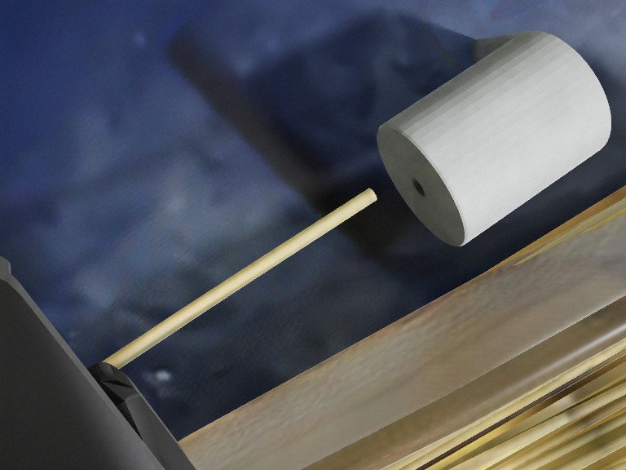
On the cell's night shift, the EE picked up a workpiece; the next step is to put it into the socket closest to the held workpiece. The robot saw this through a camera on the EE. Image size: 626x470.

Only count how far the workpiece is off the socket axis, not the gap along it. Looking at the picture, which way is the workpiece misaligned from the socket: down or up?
Up

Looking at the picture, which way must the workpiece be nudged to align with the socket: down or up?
Down

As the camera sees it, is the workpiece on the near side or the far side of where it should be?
the near side

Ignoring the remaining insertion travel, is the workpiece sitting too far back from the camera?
No.

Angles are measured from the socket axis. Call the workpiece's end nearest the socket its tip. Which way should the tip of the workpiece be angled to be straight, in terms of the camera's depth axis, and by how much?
Toward the camera, 5°

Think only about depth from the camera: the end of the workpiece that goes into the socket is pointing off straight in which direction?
Away from the camera
